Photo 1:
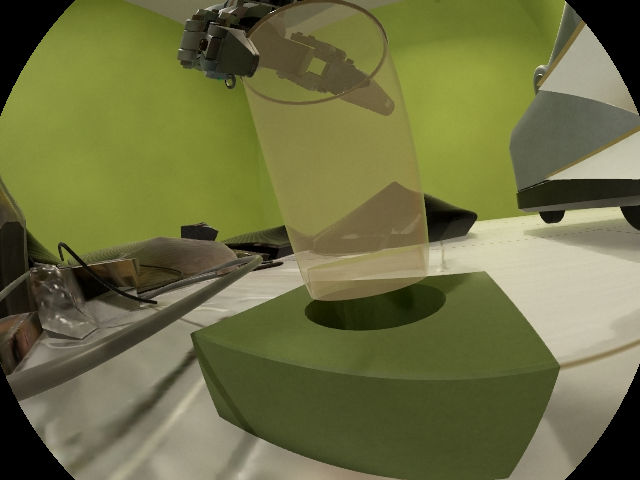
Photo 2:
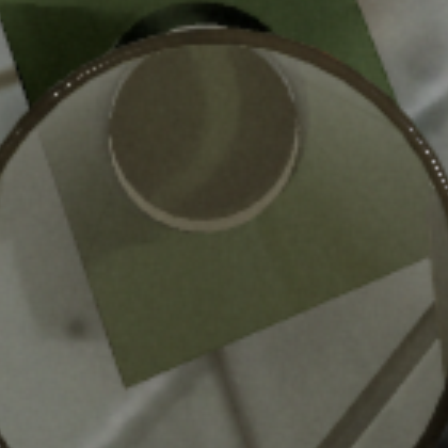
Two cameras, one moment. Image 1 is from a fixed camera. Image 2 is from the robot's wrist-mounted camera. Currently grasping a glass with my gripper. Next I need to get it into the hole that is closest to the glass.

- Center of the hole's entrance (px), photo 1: [374, 300]
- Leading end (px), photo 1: [369, 283]
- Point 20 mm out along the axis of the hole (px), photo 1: [368, 241]
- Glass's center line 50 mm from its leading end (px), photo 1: [337, 142]
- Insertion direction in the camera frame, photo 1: [0.13, 0.99, 0.02]
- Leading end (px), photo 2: [203, 123]
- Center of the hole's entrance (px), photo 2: [199, 114]
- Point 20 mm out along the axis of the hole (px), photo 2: [200, 126]
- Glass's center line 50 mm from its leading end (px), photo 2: [208, 194]
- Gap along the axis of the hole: 6 mm
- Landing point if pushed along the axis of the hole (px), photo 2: [202, 119]
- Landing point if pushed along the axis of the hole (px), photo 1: [370, 301]
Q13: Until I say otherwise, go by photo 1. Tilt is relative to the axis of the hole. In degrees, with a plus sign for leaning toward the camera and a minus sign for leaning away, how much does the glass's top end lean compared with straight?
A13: -4°
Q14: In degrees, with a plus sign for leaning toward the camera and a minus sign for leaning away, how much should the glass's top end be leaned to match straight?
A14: +4°
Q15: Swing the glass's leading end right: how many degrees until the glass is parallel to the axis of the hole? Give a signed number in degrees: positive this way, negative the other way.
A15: -5
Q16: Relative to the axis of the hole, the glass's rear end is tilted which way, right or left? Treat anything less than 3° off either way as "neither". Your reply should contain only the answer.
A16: Left
